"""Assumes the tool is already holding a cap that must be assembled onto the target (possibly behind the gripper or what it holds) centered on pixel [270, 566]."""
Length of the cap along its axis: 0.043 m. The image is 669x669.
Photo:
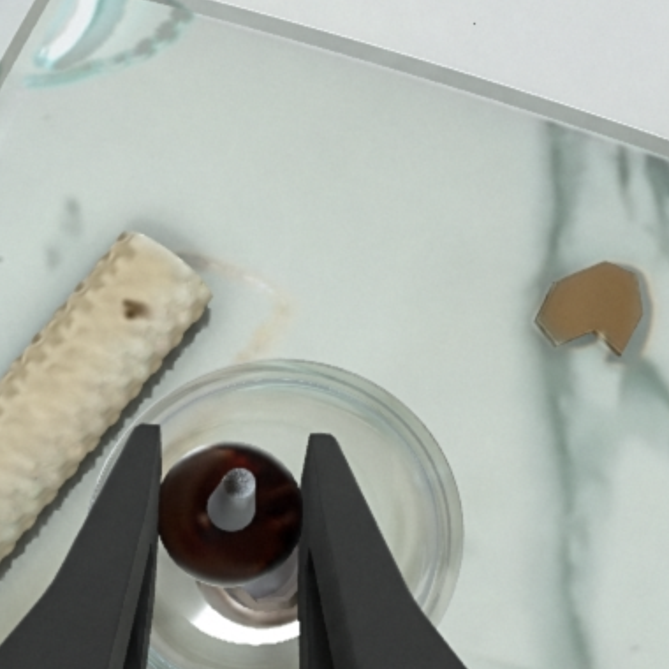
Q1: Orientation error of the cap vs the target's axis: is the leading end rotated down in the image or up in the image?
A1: down
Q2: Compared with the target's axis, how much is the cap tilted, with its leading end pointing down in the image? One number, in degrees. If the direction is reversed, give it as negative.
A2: +4.8
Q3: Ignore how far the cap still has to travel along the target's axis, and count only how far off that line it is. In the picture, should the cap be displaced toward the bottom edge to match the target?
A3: Yes
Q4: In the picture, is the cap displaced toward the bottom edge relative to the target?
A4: No
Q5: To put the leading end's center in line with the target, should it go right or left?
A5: right
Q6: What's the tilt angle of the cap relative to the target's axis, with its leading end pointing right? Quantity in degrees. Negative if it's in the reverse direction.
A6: -1.2
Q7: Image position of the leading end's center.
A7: (226, 522)
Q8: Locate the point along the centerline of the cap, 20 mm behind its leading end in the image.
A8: (231, 507)
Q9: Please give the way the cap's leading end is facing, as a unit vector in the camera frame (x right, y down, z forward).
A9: [-0.08, 0.46, 0.89]
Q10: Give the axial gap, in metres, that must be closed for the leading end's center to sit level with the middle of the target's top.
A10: Unclear from nearly end-on: probably 0.0010 to 0.0170 m. A side view would settle it.
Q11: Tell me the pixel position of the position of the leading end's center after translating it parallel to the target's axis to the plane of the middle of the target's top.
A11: (225, 523)
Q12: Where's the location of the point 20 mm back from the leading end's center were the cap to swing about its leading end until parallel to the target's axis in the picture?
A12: (227, 519)
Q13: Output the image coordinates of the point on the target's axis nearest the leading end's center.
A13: (274, 569)
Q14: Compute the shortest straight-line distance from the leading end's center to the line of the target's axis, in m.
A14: 0.0104
